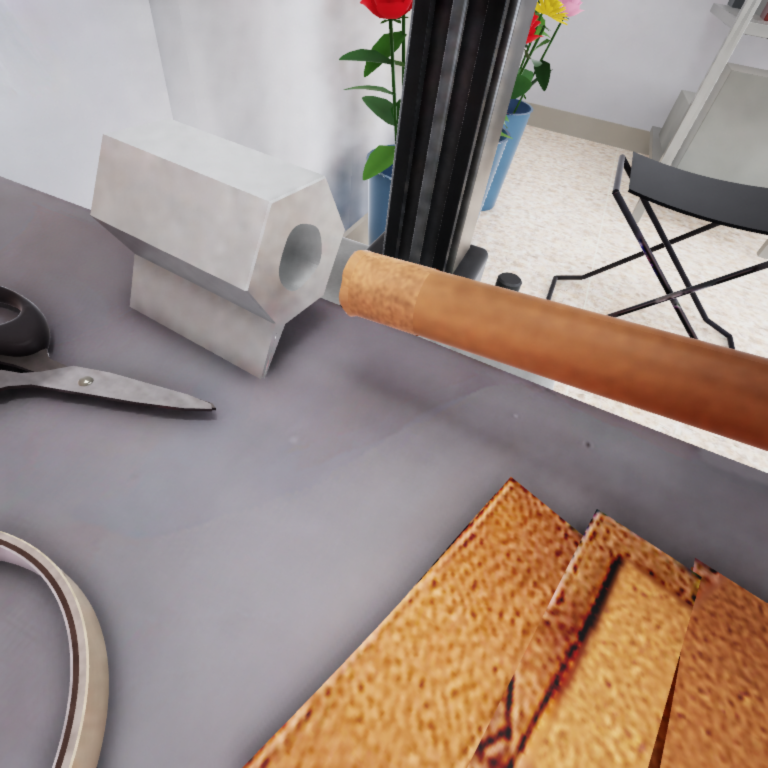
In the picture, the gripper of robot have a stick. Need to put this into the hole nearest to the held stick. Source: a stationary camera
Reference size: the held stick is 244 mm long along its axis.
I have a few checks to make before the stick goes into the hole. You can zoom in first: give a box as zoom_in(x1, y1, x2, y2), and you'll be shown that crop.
zoom_in(180, 90, 520, 430)
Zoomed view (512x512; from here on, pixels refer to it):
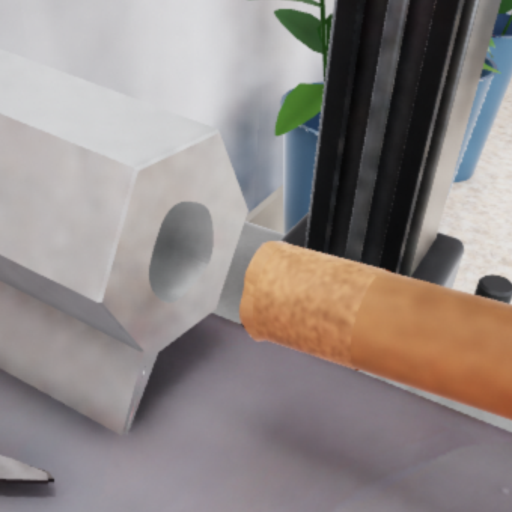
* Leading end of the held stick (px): (263, 288)
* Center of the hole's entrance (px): (183, 251)
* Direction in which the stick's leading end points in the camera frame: [-0.87, -0.34, 0.37]

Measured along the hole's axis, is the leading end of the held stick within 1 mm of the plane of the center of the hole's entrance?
No
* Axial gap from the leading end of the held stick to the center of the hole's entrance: 19 mm
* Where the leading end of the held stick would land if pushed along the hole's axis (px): (182, 252)
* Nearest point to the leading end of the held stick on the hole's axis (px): (264, 287)

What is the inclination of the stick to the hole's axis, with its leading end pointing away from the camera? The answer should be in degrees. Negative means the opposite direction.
+4

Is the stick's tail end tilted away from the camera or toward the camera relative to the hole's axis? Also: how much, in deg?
4 degrees toward

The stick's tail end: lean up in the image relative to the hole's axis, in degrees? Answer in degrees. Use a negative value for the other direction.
+6

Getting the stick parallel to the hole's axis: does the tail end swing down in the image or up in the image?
Down
